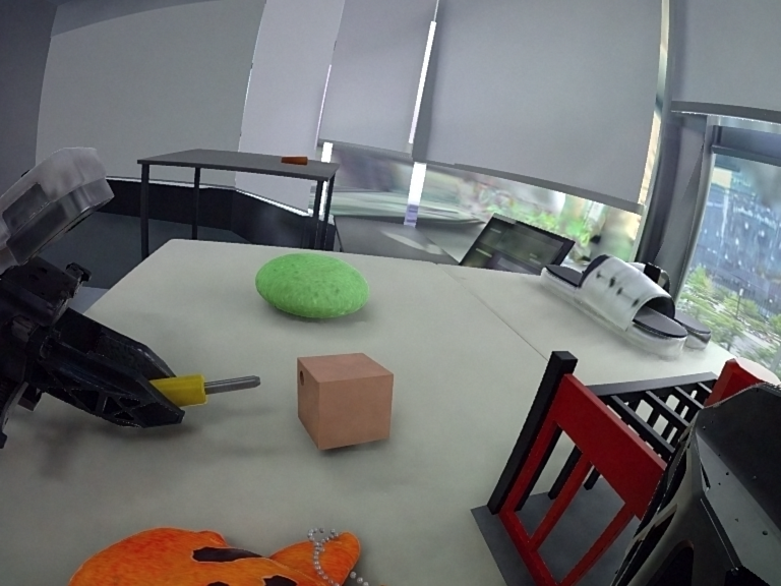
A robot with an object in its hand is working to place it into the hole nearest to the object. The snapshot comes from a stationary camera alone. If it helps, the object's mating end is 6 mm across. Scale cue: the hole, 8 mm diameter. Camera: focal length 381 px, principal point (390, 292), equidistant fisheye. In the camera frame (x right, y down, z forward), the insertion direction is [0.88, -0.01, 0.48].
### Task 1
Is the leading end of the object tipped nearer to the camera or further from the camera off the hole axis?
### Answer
Nearer
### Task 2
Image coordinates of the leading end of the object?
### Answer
(260, 380)
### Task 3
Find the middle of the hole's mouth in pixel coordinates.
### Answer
(301, 378)
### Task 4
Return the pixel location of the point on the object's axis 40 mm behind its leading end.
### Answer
(181, 391)
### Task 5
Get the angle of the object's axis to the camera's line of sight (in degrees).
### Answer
89°
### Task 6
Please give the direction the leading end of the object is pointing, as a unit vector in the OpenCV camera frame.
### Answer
[0.92, -0.12, 0.37]
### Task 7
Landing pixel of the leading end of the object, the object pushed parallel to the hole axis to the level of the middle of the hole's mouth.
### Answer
(301, 377)
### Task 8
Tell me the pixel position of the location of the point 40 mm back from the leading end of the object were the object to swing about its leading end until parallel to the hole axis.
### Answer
(179, 385)
